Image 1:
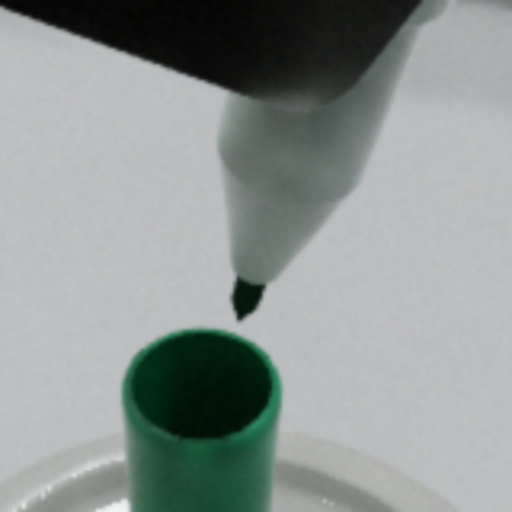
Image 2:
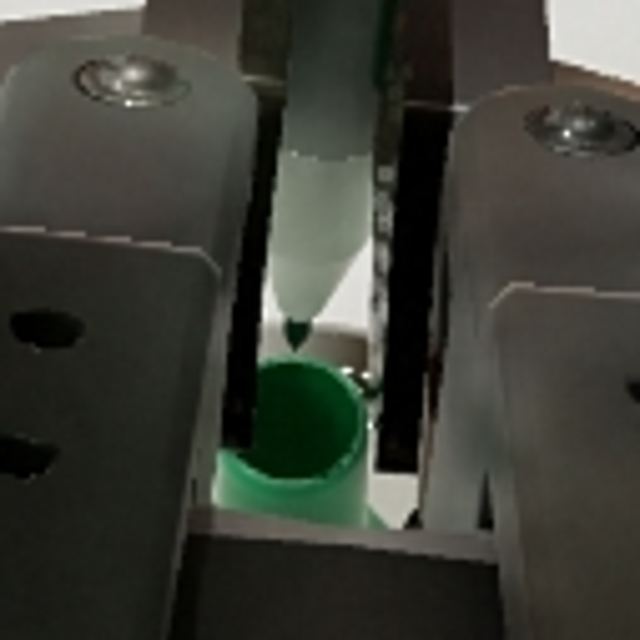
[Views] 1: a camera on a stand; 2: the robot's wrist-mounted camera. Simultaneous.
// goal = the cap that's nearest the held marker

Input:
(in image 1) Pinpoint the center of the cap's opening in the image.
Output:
(201, 384)
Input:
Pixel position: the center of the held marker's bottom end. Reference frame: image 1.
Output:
(238, 323)
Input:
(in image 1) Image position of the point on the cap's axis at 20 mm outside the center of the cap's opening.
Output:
(205, 133)
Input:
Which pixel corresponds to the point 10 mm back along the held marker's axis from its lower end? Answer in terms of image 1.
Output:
(275, 204)
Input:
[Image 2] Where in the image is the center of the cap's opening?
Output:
(291, 420)
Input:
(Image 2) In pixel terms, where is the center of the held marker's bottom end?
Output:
(294, 352)
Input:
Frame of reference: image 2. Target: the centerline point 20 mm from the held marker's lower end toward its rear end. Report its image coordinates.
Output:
(319, 153)
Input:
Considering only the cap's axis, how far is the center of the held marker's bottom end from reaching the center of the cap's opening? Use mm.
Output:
5.4 mm
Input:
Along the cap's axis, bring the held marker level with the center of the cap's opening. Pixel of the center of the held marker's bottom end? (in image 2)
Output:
(294, 391)
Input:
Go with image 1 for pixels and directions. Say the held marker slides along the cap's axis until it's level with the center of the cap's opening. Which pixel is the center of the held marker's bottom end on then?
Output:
(235, 380)
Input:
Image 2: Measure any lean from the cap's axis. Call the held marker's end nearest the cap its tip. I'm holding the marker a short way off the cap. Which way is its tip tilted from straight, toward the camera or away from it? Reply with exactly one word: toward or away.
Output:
toward
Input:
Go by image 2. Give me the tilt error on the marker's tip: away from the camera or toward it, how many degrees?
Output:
Toward the camera, 8.8°
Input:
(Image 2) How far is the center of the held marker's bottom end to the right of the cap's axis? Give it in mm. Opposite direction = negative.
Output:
0.2
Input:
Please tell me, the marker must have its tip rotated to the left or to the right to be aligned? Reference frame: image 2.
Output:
To the right.
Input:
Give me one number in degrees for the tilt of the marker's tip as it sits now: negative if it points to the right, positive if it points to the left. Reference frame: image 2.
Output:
+4.8°
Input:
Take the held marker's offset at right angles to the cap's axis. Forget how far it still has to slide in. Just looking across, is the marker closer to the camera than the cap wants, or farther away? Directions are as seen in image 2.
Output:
farther away
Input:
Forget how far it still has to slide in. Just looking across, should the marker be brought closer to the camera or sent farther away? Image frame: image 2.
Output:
closer
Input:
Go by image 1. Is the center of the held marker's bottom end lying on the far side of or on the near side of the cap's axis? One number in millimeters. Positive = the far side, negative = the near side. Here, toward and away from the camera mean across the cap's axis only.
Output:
0.4
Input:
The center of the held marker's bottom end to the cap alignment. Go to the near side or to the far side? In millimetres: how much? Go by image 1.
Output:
0.4 mm to the near side
